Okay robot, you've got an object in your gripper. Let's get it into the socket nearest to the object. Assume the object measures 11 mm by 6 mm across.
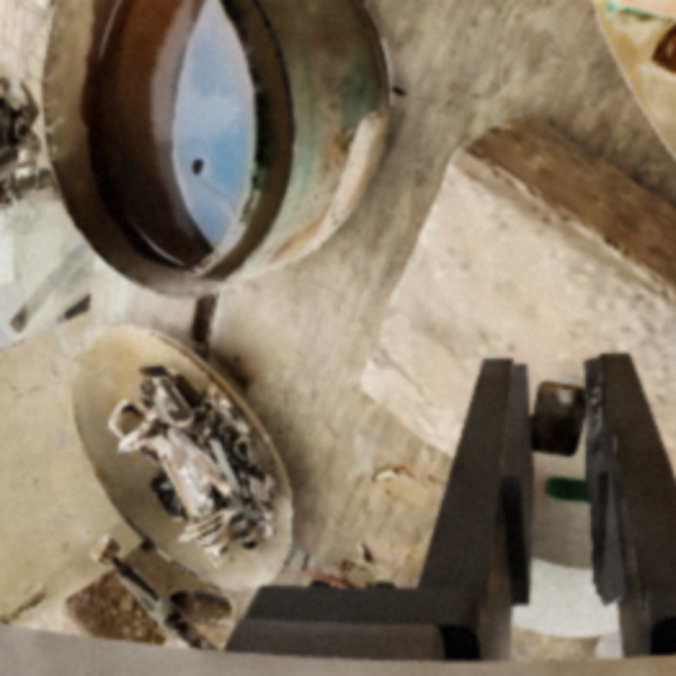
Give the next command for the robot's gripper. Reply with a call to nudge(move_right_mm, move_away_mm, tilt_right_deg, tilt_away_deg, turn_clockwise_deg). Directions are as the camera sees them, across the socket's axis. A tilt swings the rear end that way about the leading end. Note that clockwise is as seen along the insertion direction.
nudge(7.3, 2.5, -1, -3, 1)

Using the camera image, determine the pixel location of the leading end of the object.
(551, 450)

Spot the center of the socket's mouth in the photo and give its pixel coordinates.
(575, 490)

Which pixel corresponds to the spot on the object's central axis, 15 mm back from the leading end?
(564, 390)

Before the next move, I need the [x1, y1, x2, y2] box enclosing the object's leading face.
[526, 441, 575, 460]

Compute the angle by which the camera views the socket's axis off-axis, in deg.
53°

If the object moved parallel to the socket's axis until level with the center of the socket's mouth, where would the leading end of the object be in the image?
(543, 490)

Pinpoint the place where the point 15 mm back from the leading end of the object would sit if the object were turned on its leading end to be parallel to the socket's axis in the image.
(562, 392)
